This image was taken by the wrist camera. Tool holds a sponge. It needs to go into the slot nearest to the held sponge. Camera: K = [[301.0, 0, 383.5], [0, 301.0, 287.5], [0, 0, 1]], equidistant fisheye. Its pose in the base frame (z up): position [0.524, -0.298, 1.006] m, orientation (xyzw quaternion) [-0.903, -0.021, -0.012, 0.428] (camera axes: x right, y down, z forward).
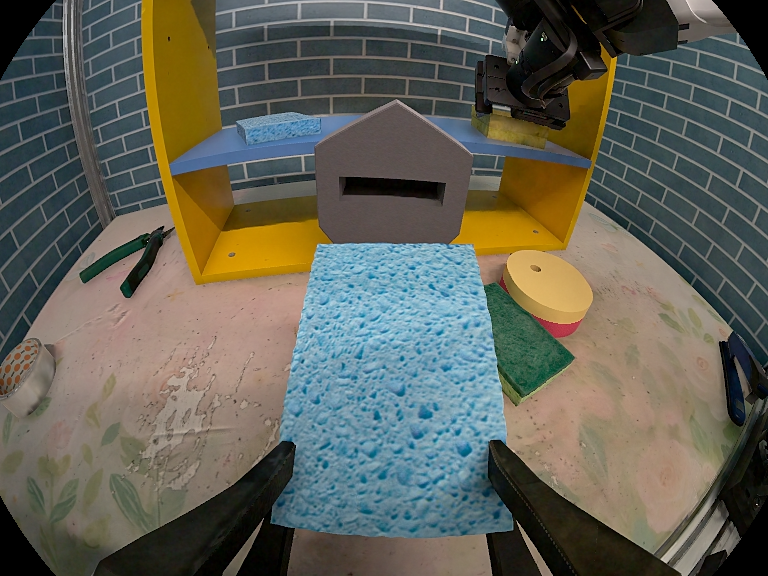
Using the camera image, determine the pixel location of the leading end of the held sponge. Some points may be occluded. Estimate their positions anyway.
(395, 252)
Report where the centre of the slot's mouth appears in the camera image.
(391, 191)
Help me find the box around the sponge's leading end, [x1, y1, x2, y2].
[317, 242, 473, 262]
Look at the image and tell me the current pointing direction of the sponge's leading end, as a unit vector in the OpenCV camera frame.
[0.03, -0.79, 0.62]
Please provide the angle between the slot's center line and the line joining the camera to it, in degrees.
21°
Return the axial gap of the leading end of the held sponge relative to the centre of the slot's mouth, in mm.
94 mm
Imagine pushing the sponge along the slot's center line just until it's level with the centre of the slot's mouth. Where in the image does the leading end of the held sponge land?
(394, 186)
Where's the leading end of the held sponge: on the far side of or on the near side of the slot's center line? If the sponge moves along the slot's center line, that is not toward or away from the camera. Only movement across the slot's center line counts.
near side
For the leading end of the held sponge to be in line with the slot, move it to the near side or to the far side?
far side
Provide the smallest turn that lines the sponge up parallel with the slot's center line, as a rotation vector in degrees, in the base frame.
[-13, 0, 0]
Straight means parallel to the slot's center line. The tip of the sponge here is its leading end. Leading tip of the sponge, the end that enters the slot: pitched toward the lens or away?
Toward the lens
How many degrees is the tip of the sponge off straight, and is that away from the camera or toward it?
13°, toward the camera
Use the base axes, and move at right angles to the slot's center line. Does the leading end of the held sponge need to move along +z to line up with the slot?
no
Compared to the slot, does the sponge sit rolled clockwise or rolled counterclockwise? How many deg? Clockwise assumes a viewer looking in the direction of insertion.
counterclockwise, 4°
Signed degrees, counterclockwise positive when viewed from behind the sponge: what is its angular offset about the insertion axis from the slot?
+4
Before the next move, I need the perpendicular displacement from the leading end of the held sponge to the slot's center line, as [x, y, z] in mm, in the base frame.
[-1.8, 0.0, -4.4]
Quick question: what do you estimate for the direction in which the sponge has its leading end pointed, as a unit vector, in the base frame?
[-0.01, 0.98, 0.22]
